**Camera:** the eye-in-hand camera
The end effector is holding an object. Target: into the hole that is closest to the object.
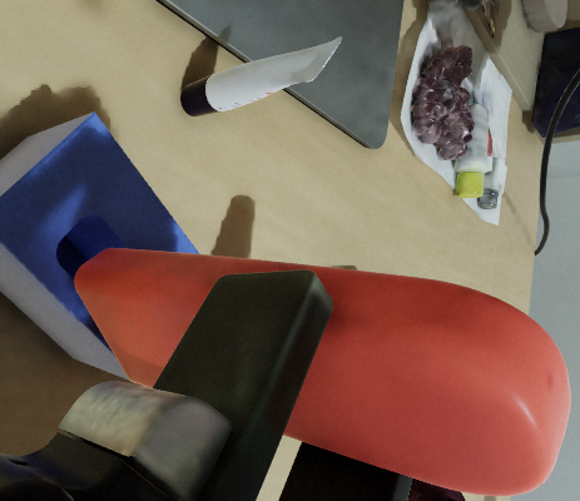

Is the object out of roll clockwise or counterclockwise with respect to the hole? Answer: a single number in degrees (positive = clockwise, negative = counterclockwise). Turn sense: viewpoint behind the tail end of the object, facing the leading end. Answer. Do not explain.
+13

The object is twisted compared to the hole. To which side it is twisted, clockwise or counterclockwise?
Clockwise

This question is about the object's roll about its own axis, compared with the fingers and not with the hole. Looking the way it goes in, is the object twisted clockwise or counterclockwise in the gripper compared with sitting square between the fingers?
It's twisted clockwise in the gripper.

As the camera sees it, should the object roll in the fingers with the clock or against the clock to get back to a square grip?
against the clock

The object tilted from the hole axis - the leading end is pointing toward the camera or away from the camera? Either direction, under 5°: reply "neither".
neither

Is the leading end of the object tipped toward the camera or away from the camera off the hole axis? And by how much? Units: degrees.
1° away

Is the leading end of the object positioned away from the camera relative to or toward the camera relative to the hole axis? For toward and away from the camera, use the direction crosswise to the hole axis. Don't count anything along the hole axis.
toward
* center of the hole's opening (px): (115, 279)
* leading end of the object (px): (125, 316)
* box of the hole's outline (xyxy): [56, 215, 165, 338]
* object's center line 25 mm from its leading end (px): (175, 327)
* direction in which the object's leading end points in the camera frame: [-0.66, -0.01, 0.75]
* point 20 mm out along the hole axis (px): (151, 283)

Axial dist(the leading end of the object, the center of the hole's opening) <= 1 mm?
no
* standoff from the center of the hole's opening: 11.7 mm
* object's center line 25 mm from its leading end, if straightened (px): (176, 328)
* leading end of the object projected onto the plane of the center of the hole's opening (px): (105, 312)
